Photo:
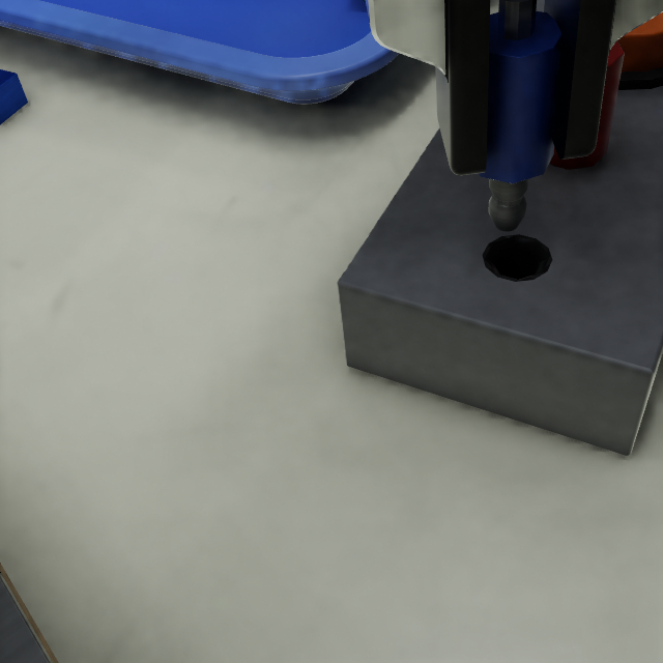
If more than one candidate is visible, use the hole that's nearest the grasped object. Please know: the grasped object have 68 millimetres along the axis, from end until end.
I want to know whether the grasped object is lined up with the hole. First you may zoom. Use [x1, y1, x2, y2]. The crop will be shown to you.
[380, 110, 600, 330]
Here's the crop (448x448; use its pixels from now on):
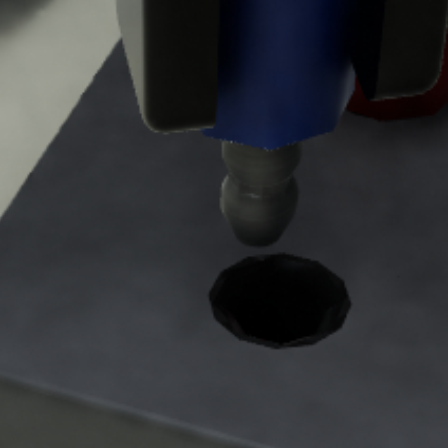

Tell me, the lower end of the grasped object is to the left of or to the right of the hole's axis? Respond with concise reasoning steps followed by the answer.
Leading end at [257, 233], hole at [279, 299]
Gap along the axis ≈ 8.5 mm
Pushed straight in, it lands at [253, 291]
Its miss has a component of 27.0 px to the left
Scale that way ≈ 9.24 px/mm
Offset = 27.0 / 9.24 = 2.9 mm
Answer: Left

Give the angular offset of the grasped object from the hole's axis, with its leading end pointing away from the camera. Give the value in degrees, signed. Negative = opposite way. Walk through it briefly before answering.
If it were straight, the grasped object would be seen about 49° from end-on
It's seen about 49° from end-on
Its tail end leans 49 - 49 = 0°
Answer: 0

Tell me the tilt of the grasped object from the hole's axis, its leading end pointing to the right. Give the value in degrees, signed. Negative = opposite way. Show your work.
Leading end at [257, 233]
20 mm back along its center line: [265, 81]
If it were straight, that would be at [270, 80]
The difference has a component of 5.0 px to the left
At about 10.3 px/mm, that's 5.0 / 10.3 = 0.5 mm
Its tail end leans asin(0.5 / 20) = 1° that way, so its leading end points to the right
Answer: 1
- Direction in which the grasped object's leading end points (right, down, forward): [0.11, 0.67, 0.74]
